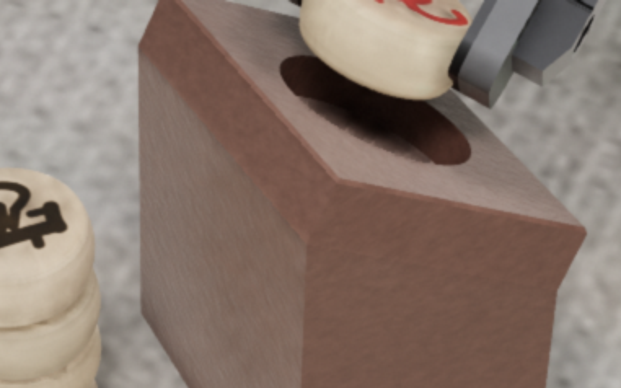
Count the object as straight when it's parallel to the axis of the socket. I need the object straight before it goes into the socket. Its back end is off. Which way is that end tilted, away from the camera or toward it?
Toward the camera.
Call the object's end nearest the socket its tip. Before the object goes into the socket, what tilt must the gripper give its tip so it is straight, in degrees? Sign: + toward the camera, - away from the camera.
+4.8°
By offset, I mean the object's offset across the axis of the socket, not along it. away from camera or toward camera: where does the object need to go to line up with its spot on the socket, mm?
toward camera, 2.4 mm
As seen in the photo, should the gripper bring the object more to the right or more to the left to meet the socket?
It should bring it more to the right.
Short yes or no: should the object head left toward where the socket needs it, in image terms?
No
